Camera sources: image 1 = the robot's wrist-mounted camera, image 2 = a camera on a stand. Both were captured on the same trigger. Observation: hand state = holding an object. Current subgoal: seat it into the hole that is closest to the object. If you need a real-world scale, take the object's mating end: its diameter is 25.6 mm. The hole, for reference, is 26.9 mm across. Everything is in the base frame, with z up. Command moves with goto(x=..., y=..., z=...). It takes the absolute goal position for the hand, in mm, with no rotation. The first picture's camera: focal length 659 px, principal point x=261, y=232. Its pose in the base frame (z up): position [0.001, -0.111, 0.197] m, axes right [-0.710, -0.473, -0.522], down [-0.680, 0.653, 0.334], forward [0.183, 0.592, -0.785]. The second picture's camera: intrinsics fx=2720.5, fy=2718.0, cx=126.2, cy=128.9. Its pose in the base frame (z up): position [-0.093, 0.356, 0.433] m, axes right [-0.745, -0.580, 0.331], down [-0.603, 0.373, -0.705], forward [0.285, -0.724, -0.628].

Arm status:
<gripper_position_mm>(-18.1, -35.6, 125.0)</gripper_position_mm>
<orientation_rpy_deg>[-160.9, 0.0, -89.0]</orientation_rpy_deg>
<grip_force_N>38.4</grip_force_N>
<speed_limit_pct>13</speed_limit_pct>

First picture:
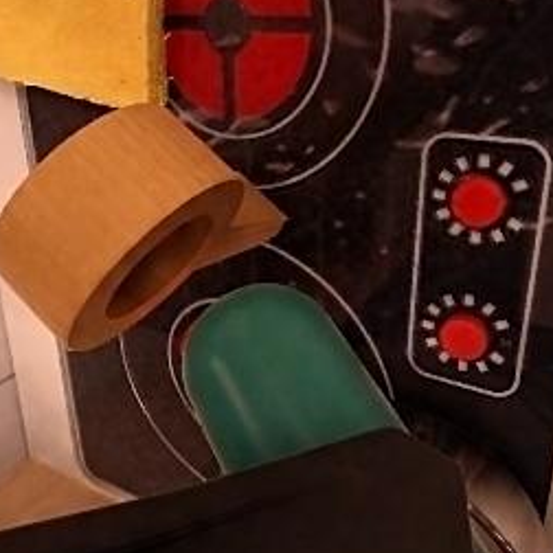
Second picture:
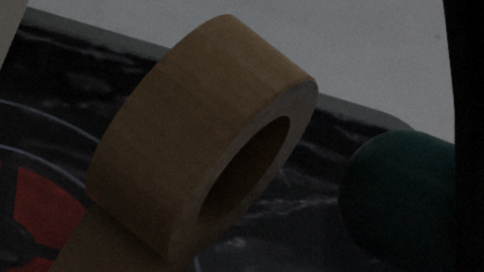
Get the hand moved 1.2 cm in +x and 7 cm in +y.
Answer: goto(x=-6.1, y=34.4, z=125.0)

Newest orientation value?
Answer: [-160.9, 0.0, -89.0]
